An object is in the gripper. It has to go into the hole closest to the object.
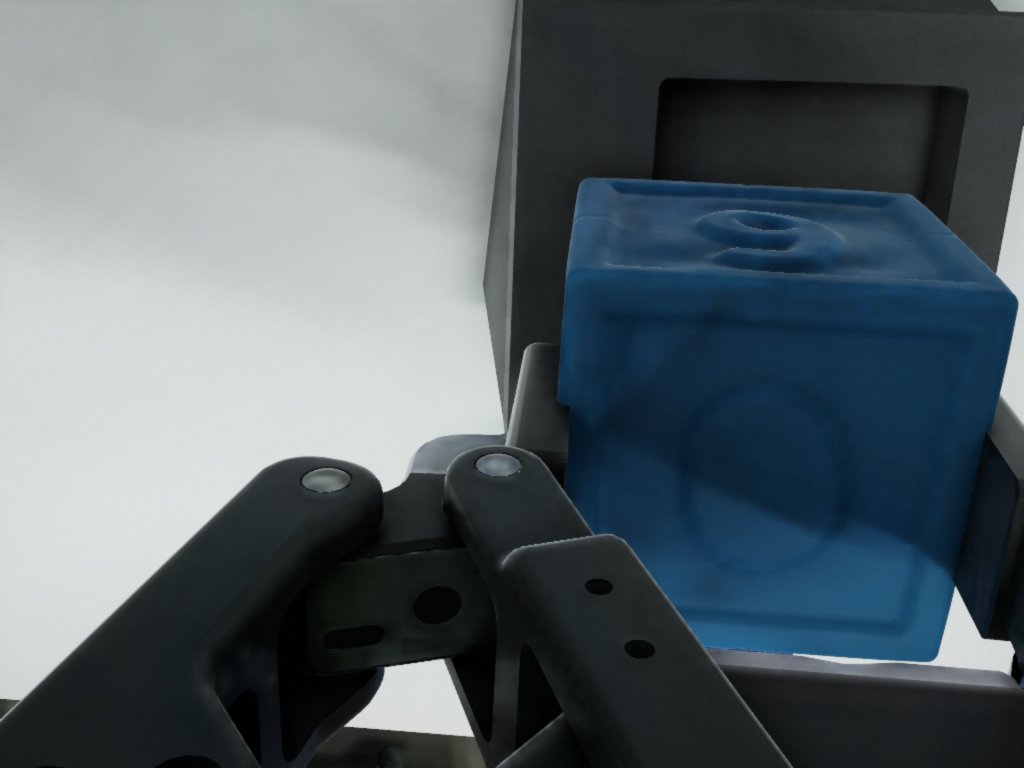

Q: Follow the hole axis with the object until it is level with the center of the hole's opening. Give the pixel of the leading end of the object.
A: [704, 307]
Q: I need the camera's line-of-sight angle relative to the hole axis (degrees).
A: 21
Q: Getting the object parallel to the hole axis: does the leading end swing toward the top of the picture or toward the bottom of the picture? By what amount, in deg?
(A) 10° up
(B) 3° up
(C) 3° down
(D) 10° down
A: C
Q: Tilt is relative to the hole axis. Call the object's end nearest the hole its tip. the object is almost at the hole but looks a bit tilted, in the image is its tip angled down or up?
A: its tip is angled up.
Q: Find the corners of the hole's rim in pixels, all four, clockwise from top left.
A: [659, 76], [970, 86], [921, 379], [636, 374]
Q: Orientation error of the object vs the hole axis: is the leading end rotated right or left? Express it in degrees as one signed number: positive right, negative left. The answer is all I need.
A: +7
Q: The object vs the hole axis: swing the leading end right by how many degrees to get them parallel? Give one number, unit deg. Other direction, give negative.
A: -7
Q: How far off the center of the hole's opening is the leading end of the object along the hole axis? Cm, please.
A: 1.92 cm
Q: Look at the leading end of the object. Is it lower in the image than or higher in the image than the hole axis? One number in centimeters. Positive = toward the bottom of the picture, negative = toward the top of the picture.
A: +1.36
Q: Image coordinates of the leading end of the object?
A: [727, 337]
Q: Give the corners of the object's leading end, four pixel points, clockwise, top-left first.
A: [578, 173], [916, 191], [862, 486], [560, 465]
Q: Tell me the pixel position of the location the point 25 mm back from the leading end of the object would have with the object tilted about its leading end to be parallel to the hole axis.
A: [764, 385]
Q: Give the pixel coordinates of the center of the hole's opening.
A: [797, 235]
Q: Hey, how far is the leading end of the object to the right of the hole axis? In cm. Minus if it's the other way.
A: -1.67
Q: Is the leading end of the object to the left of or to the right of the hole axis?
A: left
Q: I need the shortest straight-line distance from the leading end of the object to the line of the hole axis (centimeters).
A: 2.16
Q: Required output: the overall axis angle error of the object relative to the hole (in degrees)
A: 8
